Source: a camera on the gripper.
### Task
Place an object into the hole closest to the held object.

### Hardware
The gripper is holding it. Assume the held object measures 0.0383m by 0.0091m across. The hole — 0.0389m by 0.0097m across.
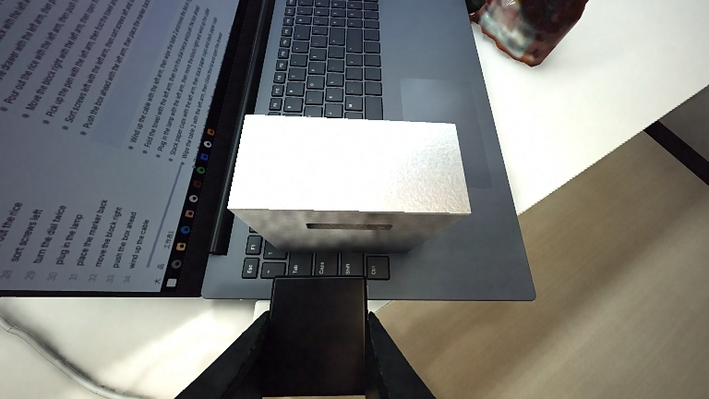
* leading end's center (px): (321, 276)
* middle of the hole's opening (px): (349, 226)
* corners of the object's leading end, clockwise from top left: (272, 274), (367, 274), (365, 277), (278, 277)
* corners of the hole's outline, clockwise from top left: (305, 223), (394, 224), (389, 230), (307, 228)
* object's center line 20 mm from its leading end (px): (318, 329)
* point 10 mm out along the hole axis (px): (349, 248)
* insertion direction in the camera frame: [0.00, -0.93, 0.36]
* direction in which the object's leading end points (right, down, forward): [-0.01, -0.91, 0.41]
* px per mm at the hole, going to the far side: 0.6
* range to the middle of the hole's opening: 11.4 cm
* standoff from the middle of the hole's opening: 21.6 mm
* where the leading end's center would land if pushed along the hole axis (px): (323, 226)
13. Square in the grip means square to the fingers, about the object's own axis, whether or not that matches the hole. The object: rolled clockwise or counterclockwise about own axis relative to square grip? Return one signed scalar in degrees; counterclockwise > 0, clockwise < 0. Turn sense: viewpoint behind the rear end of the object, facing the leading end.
1
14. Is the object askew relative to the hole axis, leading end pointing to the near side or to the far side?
far side
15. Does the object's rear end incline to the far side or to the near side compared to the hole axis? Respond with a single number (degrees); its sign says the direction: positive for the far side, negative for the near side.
-3
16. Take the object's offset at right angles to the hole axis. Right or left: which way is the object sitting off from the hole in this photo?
left
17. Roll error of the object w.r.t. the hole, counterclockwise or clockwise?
counterclockwise
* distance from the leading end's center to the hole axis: 11.9 mm
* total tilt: 3°
